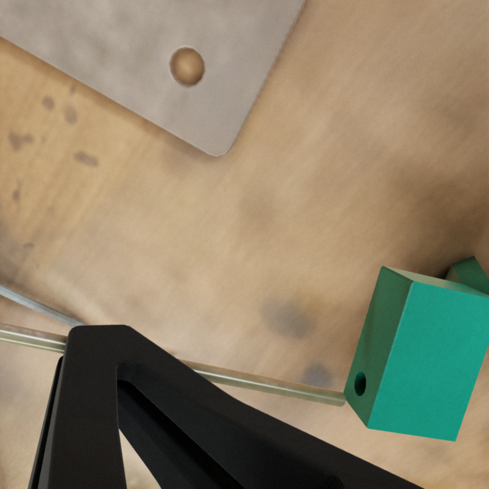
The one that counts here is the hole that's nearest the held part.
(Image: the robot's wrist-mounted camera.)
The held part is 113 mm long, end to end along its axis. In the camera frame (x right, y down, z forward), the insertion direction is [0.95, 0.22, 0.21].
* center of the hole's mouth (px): [360, 383]
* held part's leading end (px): [342, 399]
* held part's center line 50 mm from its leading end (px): [177, 367]
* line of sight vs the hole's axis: 62°
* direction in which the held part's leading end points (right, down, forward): [0.89, 0.28, 0.35]
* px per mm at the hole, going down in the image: 3.5
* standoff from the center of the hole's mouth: 6.3 mm
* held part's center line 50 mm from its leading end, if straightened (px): [169, 371]
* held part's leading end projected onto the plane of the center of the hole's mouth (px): [362, 402]

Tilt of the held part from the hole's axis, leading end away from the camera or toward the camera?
away

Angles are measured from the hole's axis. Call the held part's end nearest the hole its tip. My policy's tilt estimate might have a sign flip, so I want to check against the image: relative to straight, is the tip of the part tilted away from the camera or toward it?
The tip is tilted away from the camera.

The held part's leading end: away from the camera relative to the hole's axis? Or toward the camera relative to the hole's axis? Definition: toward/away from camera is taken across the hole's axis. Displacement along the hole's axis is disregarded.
toward

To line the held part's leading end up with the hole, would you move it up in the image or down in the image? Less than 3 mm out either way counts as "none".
up

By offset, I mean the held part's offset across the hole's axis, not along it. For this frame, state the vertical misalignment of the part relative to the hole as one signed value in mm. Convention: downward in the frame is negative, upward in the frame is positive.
-5.2 mm

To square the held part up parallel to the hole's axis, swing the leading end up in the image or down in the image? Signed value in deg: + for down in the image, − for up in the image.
-2

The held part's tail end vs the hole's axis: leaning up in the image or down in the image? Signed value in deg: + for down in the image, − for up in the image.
-2
